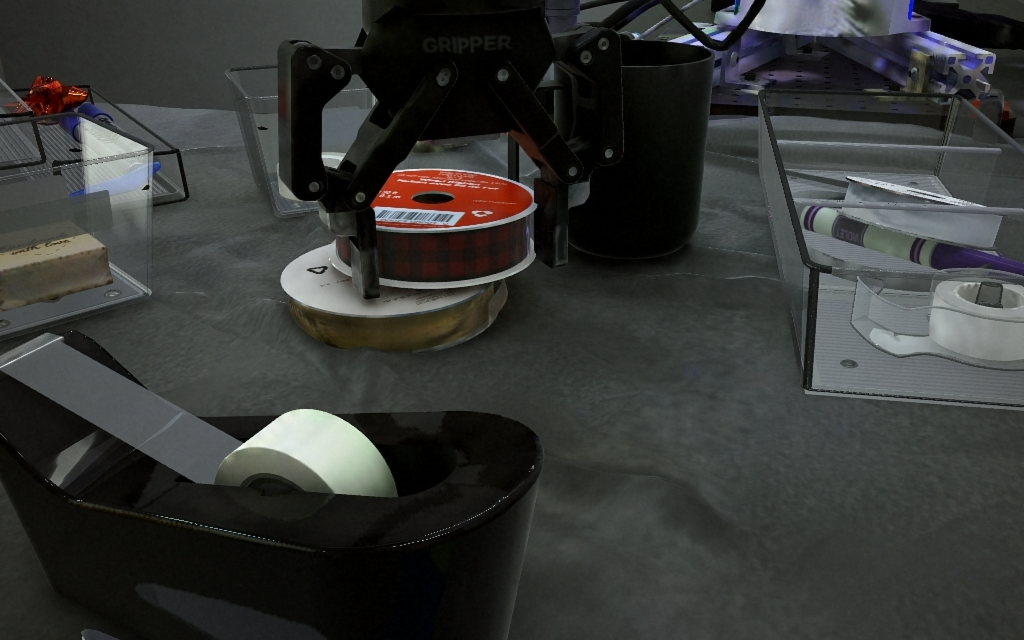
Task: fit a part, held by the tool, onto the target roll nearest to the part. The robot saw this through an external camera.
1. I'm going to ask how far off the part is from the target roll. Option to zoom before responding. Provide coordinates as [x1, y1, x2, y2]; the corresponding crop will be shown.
[250, 60, 600, 410]
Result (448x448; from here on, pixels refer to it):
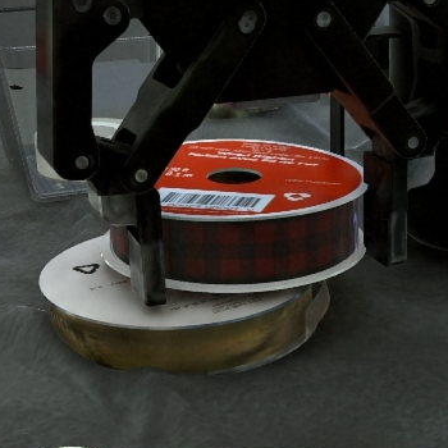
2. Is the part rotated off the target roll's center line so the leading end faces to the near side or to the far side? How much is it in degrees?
near side, 1 degree
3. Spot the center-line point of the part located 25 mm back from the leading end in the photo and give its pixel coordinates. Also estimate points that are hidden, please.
[233, 178]
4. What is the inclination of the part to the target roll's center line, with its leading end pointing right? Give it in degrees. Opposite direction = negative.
-1
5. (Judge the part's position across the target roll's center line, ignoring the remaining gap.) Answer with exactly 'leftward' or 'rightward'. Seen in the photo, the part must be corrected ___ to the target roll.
leftward
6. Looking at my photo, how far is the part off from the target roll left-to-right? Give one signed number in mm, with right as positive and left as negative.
+7.3 mm
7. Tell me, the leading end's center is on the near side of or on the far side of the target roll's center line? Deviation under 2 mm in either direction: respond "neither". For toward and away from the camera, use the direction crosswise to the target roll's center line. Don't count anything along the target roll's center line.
far side
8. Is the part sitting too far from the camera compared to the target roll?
Yes
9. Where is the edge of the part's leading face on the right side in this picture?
[367, 240]
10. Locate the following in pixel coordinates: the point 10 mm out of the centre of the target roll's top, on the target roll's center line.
[214, 232]
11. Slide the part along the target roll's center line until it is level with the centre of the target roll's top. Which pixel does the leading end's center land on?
[235, 248]
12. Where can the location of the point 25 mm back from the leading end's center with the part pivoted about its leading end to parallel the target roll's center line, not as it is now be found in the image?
[232, 178]
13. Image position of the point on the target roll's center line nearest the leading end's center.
[215, 253]
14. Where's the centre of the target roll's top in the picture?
[216, 258]
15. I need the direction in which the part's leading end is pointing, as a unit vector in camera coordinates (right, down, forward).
[-0.01, 0.91, 0.41]
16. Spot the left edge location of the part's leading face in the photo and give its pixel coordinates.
[100, 245]
